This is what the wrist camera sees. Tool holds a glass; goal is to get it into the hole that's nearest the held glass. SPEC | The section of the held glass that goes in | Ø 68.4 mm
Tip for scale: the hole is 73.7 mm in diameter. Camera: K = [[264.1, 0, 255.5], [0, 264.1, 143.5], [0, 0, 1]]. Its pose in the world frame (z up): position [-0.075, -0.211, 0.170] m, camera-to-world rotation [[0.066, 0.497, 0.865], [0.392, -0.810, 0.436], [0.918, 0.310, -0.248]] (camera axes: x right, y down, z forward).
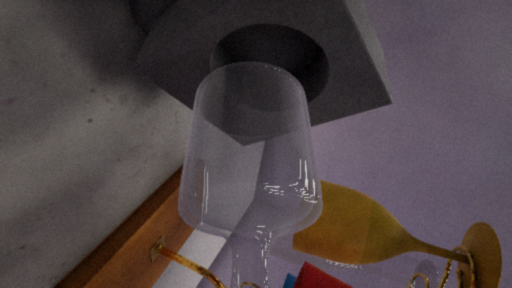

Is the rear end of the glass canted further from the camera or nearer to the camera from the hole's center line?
Nearer
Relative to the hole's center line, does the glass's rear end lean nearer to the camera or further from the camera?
Nearer
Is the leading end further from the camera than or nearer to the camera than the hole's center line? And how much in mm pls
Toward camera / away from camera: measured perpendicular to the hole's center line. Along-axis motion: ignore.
10 mm further
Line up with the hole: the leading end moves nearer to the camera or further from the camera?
Nearer
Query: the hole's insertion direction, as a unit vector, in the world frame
[0.00, 0.96, -0.29]
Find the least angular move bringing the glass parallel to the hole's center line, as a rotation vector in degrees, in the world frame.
[7, 1, 5]
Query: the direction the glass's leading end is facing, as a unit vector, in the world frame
[0.09, 0.91, -0.41]
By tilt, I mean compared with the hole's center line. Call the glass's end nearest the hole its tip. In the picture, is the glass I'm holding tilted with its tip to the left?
Yes
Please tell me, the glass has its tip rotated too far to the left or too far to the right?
Too far to the left.
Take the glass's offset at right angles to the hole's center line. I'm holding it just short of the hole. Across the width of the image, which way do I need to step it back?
To the right.
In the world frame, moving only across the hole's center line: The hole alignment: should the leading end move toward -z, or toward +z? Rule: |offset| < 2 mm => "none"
+z
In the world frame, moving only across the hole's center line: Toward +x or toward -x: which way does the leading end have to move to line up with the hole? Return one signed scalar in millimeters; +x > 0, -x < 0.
-8
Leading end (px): (250, 106)
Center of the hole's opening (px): (268, 75)
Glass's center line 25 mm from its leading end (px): (250, 138)
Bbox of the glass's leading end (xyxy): [195, 60, 305, 138]
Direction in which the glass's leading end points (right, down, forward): [-0.01, -0.82, 0.57]
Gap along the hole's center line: 18 mm
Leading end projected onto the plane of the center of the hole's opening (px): (253, 84)
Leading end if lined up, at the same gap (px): (266, 98)
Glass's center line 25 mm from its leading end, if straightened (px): (245, 140)
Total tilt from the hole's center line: 9 degrees
